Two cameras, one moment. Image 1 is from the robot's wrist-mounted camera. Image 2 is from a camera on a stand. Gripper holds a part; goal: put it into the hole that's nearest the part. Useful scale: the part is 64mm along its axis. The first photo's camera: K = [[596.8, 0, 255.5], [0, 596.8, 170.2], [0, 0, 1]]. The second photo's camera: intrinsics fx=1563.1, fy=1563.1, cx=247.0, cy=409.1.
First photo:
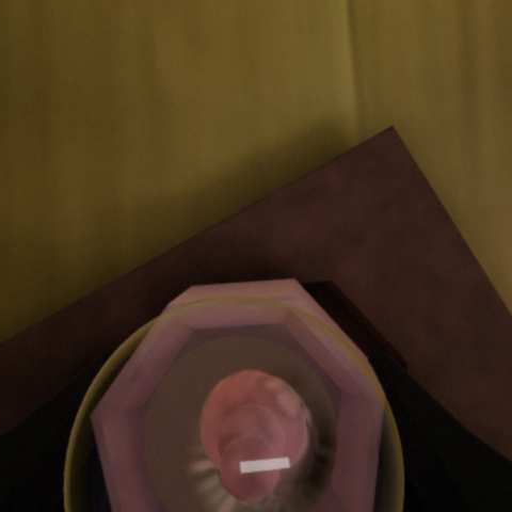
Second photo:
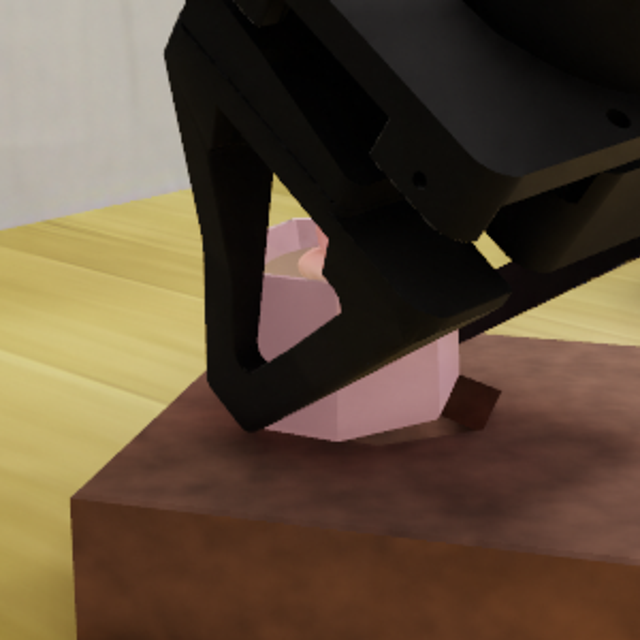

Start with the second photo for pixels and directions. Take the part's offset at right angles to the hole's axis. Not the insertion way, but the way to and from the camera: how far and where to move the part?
4.0 mm farther from the camera
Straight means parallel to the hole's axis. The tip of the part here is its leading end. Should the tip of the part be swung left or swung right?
It should be swung left.
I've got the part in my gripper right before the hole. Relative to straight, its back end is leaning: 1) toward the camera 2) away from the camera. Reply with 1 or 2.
1
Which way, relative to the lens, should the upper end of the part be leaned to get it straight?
Away from the lens
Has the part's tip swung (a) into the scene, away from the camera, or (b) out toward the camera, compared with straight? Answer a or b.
a
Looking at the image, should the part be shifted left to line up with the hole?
No
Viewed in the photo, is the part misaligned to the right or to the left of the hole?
Left
